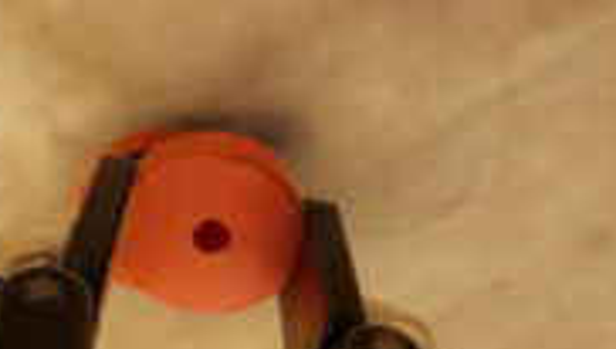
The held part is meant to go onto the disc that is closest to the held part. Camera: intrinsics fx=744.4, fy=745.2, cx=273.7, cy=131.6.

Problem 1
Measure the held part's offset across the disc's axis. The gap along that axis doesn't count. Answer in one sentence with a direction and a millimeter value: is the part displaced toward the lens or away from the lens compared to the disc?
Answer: It is displaced 7 mm toward the lens.

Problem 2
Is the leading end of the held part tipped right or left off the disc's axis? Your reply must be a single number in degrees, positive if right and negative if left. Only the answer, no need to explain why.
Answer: -0.6

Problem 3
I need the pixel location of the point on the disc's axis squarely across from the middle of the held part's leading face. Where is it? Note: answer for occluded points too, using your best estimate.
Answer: (160, 234)

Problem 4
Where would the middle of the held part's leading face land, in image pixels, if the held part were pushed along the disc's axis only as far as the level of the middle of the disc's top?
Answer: (213, 203)

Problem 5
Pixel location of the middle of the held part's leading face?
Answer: (212, 210)

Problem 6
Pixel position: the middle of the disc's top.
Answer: (161, 227)

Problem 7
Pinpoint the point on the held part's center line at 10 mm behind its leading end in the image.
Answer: (211, 239)

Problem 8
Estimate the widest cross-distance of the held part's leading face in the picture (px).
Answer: 183 px

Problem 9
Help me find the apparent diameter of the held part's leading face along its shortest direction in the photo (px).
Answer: 154 px

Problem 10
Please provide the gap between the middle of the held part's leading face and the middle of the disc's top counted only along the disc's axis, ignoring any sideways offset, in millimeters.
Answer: 2 mm

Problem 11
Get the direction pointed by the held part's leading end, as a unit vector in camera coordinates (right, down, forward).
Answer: [-0.04, -0.45, 0.89]
